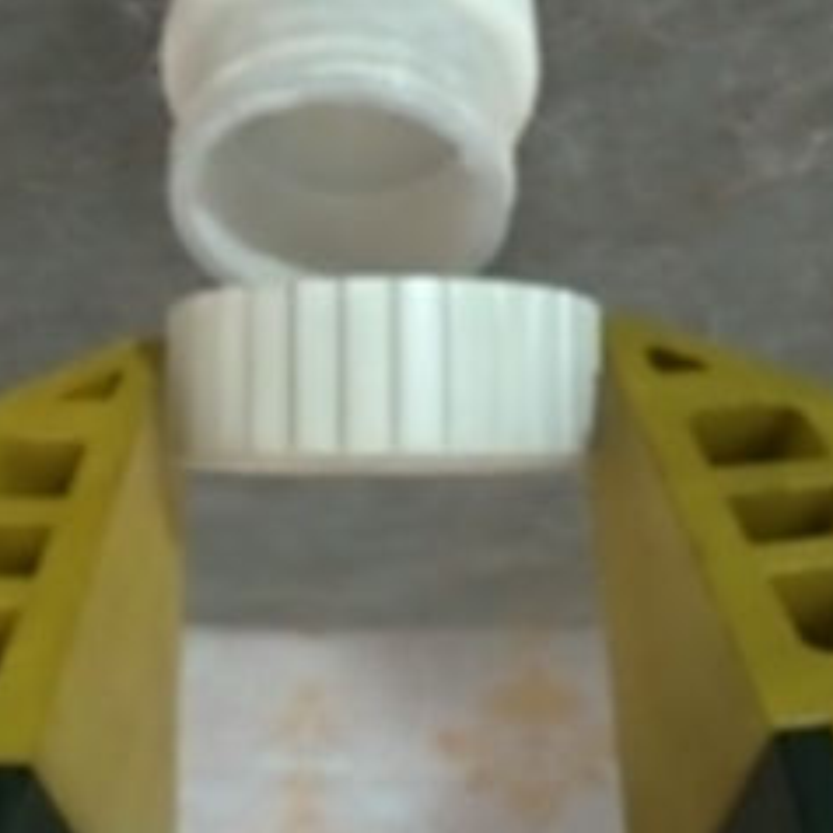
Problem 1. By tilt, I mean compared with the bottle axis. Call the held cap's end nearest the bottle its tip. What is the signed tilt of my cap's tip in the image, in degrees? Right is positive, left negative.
-2°
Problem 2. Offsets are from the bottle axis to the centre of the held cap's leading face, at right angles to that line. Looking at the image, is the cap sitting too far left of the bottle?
No
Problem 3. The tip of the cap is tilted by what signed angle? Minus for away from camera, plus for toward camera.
+30°
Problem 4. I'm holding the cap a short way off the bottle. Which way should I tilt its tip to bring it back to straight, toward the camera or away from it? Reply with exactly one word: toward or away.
away
